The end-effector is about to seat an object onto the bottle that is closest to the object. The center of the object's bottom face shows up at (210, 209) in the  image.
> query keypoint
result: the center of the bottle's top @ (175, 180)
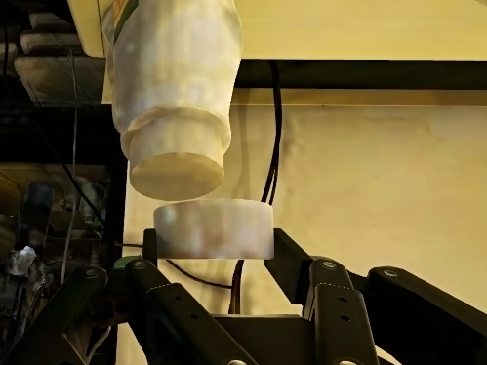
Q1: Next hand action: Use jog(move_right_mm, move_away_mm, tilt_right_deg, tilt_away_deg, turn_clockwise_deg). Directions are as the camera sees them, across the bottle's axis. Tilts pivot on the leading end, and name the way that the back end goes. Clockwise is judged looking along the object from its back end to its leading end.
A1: jog(-18.2, 3.2, 2, -15, 0)
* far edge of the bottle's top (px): (179, 201)
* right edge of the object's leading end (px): (270, 208)
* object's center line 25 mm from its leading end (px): (211, 256)
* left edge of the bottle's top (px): (129, 183)
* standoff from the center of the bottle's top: 22 mm
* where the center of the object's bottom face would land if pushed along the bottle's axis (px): (207, 175)
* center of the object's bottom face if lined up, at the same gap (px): (177, 214)
